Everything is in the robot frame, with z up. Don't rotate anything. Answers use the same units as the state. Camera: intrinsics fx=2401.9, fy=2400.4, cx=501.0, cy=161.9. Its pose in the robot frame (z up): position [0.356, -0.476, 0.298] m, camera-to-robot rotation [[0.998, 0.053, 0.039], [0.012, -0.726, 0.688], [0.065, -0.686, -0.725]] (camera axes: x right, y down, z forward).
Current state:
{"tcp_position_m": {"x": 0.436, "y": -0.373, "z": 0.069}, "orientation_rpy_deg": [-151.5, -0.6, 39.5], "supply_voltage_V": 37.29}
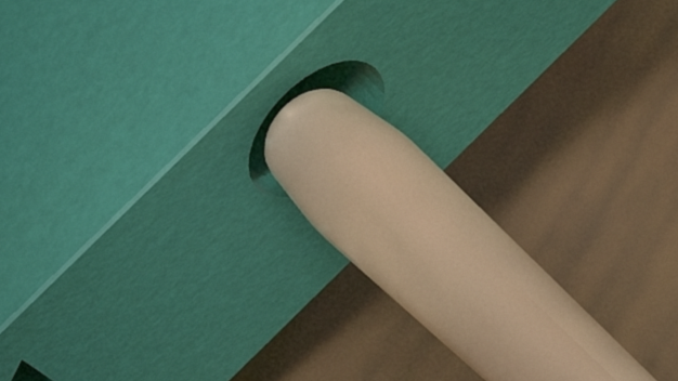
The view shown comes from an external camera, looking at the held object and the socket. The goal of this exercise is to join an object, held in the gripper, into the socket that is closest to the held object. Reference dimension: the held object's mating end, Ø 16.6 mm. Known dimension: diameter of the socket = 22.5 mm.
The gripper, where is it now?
{"x": 0.436, "y": -0.373, "z": 0.069}
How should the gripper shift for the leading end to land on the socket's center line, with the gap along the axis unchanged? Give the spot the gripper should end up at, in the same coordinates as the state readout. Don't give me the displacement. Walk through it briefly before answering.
Now at {"x": 0.436, "y": -0.373, "z": 0.069}
Move by {"x": 0.004, "y": 0.003, "z": -0.005}
x: 0.436 + 0.004 = 0.440
y: -0.373 + 0.003 = -0.370
z: 0.069 - 0.005 = 0.064
Answer: {"x": 0.440, "y": -0.370, "z": 0.064}
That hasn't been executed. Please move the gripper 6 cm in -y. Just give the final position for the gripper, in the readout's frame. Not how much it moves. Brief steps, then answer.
Now at {"x": 0.436, "y": -0.373, "z": 0.069}
Move by {"x": 0.000, "y": -0.060, "z": 0.000}
x: 0.436 + 0.000 = 0.436
y: -0.373 - 0.060 = -0.433
z: 0.069 + 0.000 = 0.069
Answer: {"x": 0.436, "y": -0.433, "z": 0.069}
